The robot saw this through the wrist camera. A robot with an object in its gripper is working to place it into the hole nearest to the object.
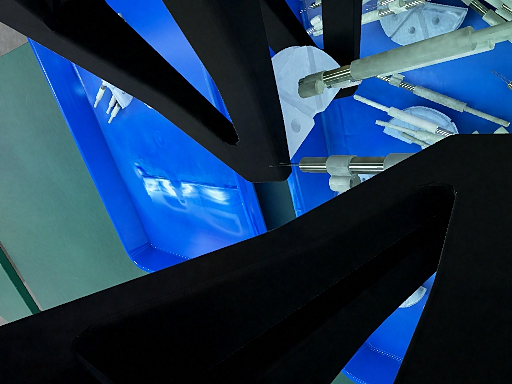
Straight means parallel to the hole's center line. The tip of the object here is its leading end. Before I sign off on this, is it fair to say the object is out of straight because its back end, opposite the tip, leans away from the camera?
No
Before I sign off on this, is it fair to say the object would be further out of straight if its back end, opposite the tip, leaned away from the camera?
No
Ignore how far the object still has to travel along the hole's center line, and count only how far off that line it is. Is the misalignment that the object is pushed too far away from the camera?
No
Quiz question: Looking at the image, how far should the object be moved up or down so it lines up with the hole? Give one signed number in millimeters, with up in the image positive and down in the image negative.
+9 mm
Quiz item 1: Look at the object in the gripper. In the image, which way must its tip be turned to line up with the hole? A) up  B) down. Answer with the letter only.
B
